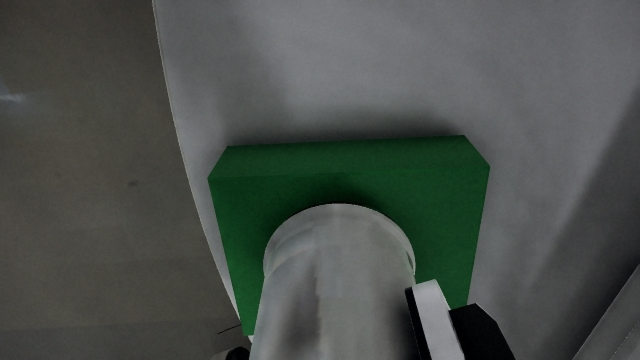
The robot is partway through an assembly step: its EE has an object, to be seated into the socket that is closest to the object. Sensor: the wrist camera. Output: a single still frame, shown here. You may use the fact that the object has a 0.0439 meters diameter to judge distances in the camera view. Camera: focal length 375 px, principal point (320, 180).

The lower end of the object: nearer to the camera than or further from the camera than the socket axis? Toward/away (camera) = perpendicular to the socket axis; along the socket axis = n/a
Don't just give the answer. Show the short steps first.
Leading end at (338, 264), socket at (338, 261)
Gap along the axis ≈ 8.3 mm
Pushed straight in, it lands at (338, 246)
Its miss has a component of 15.1 px nearer to the camera
Scale that way ≈ 2.46 px/mm
Offset = 15.1 / 2.46 = 6.1 mm
=> nearer
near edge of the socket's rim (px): (337, 200)
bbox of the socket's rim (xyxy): [267, 200, 410, 312]
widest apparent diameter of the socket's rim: 143 px
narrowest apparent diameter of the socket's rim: 111 px
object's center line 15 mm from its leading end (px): (339, 303)
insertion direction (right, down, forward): [0.03, -0.47, 0.88]
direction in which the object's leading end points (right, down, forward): [0.03, -0.48, 0.87]
